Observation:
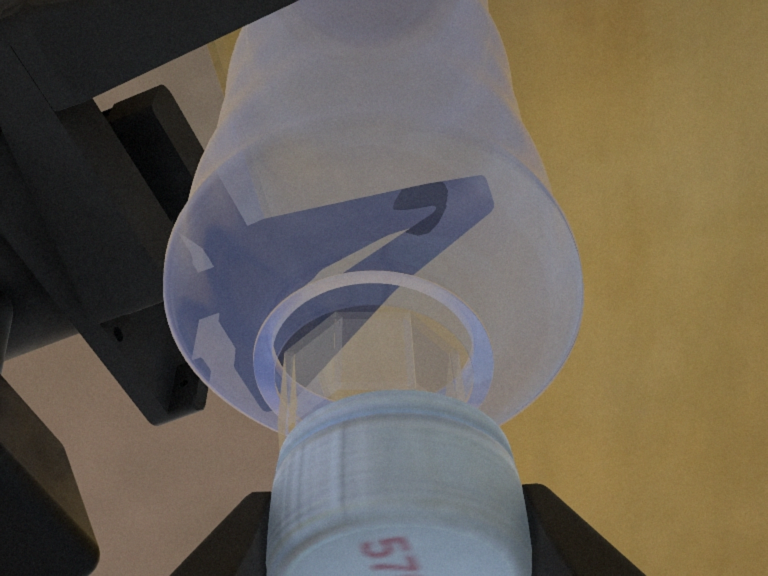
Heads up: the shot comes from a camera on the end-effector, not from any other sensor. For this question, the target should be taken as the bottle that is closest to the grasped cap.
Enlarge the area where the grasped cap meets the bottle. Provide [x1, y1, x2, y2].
[190, 116, 650, 576]
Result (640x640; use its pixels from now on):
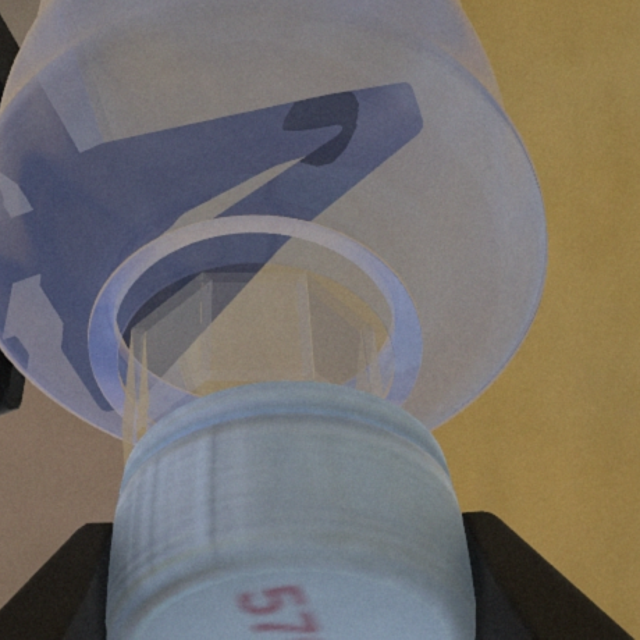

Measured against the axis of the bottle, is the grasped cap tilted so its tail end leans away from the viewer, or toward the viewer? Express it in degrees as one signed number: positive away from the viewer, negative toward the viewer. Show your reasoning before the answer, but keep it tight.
If it were straight, the grasped cap would be seen about 48° from end-on
It's seen about 53° from end-on
Its tail end leans 53 - 48 = 5° away from the viewer, so its leading end points toward the viewer
Final answer: 5

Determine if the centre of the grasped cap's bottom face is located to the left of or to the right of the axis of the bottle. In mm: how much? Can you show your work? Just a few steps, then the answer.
Leading end at x=285, y=485, bottle at x=255, y=466
Gap along the axis ≈ 1.9 mm
Pushed straight on, it lands at x=284, y=470
Its miss has a component of 29.5 px to the right
Scale that way ≈ 10.04 px/mm
Offset = 29.5 / 10.04 = 2.9 mm
Final answer: right, 2.9 mm

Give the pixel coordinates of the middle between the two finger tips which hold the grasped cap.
x=289, y=569

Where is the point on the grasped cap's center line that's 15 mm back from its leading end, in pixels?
x=290, y=622

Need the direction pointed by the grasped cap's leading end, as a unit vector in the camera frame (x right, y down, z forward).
[-0.02, -0.67, 0.74]

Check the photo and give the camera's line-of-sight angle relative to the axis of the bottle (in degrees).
47 degrees

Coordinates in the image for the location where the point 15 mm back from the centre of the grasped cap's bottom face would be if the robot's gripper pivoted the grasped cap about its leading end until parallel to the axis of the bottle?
x=290, y=613
